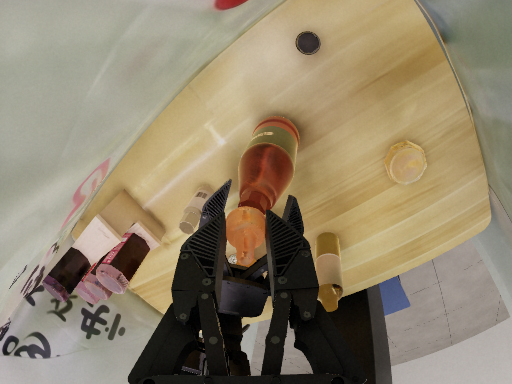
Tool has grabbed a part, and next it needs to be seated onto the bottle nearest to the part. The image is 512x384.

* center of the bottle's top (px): [250, 211]
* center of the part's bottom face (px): [246, 222]
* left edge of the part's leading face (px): [225, 218]
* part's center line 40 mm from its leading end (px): [245, 259]
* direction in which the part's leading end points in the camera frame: [-0.02, -0.51, 0.86]
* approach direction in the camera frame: [0.18, -0.52, 0.83]
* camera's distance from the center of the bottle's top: 21.6 cm
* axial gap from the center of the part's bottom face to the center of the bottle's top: 18.3 mm
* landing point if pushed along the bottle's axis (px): [250, 209]

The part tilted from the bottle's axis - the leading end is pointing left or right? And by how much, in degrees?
left, 11°

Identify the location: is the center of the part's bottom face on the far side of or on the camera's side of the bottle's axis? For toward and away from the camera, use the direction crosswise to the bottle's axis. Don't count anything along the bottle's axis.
camera's side
